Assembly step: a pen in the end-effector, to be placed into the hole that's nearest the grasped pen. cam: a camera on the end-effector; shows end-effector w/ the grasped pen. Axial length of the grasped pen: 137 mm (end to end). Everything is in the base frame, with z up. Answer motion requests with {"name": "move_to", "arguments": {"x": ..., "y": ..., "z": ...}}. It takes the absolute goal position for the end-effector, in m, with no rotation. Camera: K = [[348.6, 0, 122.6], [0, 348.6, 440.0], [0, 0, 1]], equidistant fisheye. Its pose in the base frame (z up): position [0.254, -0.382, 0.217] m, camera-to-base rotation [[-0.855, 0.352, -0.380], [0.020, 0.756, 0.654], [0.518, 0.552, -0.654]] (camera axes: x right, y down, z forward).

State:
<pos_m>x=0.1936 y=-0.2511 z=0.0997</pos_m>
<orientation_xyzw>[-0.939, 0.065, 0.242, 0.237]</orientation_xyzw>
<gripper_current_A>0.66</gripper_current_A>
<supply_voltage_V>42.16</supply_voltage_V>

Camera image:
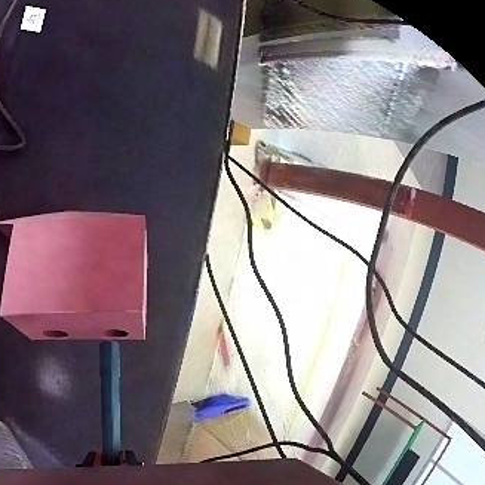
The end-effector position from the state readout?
x=0.1936 y=-0.2511 z=0.0997

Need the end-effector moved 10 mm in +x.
{"name": "move_to", "arguments": {"x": 0.2036, "y": -0.2511, "z": 0.0997}}

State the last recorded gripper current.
0.66 A
